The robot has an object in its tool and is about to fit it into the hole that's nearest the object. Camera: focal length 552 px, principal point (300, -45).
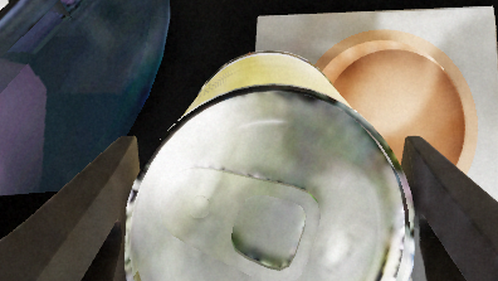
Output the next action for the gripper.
Swing the object's rear end 10.4 degrees toward the top of the picture and 26.0 degrees away from the viewer, pivoting on its leading end. Move the object 8.8 mm toward the top of the picture and 33.7 mm toward the viewer. Then slide it straight in.
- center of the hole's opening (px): (381, 120)
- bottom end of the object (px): (268, 129)
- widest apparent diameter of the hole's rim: 169 px
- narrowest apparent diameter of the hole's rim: 158 px
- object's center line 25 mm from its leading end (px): (269, 148)
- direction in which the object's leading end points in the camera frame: [-0.06, 0.10, 0.99]
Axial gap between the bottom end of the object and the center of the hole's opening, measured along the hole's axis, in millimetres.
Hard to tell from nearly end-on: probably 1 to 23 mm. A side view would settle it.
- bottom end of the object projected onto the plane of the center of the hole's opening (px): (289, 131)
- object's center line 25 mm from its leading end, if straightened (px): (235, 126)
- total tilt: 27.9 degrees
